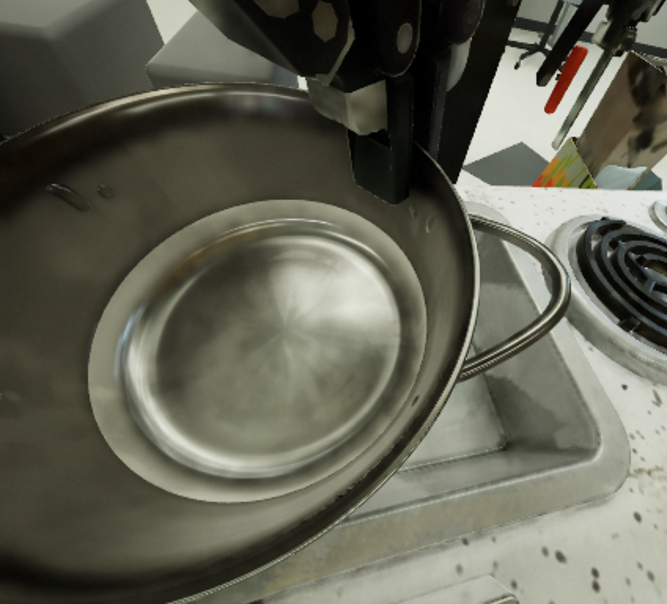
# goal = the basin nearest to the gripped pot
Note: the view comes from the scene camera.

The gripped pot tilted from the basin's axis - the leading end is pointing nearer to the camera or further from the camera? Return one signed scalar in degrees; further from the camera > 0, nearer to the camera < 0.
+6
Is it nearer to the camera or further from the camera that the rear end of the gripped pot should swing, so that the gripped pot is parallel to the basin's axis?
further
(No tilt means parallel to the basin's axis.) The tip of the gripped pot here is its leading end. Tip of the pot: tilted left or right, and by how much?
Right by 6°
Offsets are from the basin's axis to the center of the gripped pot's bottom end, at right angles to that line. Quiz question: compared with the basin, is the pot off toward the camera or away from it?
Toward it
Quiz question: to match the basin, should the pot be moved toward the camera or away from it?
Away from it
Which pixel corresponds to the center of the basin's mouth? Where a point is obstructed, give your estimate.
[340, 320]
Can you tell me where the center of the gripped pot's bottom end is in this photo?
[284, 329]
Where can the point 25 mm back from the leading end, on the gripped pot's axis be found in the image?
[264, 305]
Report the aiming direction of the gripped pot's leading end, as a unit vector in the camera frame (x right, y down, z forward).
[-0.10, 0.43, 0.90]
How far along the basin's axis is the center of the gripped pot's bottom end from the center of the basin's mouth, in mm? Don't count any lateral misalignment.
10.4 mm
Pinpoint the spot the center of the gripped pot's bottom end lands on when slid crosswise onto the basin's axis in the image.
[340, 310]
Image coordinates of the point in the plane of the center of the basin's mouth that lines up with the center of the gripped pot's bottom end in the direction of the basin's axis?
[289, 339]
